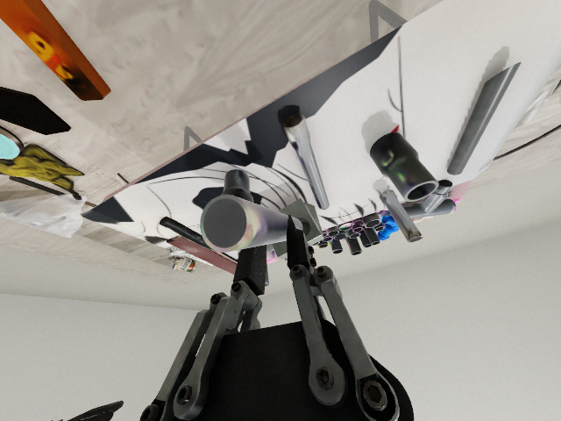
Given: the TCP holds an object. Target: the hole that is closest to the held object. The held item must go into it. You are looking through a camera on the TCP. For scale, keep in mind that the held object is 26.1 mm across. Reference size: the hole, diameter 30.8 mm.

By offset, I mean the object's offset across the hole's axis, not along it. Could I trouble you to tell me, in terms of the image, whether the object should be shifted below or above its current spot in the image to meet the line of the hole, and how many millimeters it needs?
Above, 9.2 mm

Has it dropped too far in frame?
Yes

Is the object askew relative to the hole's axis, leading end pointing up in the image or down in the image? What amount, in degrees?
9° up

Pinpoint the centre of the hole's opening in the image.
(299, 227)

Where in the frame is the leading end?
(292, 228)

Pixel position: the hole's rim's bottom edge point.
(299, 238)

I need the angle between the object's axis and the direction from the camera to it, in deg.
12

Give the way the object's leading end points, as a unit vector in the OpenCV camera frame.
[0.27, 0.11, 0.96]

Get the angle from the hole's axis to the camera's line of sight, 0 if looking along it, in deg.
16

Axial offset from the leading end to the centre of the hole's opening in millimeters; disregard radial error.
Unclear at this size: about 40 to 67 mm. A closer look would settle it.

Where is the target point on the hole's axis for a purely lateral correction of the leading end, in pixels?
(290, 220)

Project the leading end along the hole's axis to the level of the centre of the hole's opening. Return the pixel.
(301, 233)
